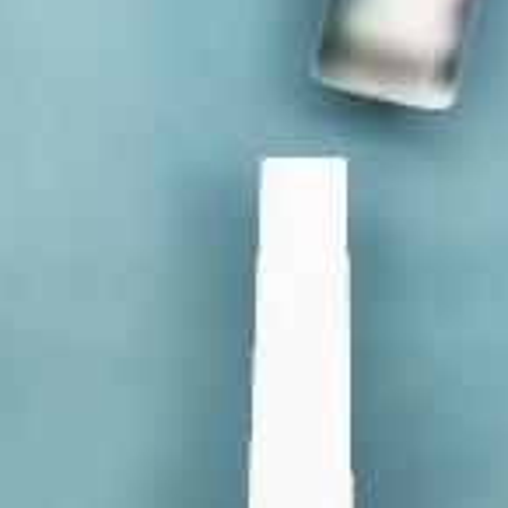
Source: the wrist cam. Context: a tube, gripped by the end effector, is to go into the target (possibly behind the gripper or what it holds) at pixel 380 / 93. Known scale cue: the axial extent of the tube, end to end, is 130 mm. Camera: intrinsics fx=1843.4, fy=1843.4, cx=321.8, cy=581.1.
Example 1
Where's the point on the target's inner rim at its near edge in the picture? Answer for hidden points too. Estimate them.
(380, 98)
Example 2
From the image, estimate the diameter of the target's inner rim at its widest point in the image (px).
123 px
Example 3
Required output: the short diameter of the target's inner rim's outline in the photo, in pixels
10 px
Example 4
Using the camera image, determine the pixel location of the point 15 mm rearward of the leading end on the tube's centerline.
(301, 367)
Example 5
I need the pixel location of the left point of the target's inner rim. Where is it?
(319, 79)
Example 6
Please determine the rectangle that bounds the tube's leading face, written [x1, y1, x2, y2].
[262, 157, 346, 159]
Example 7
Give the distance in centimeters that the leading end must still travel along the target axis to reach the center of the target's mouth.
0.5 cm
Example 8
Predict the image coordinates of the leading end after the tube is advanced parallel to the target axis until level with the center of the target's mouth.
(319, 88)
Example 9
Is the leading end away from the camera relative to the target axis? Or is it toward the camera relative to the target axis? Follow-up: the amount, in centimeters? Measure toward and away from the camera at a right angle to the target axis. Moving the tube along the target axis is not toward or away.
Can't tell exactly from this view: somewhere between 1.3 cm toward and 0.1 cm away. A closer look or another angle would help.
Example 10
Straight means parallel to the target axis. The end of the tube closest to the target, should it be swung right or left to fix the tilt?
It should be swung right.
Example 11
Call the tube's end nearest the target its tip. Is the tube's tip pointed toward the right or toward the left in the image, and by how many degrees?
Toward the left, 12.0°
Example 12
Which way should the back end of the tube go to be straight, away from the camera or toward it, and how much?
Away from the camera, 7.5 degrees.
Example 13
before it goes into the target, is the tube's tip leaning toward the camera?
no
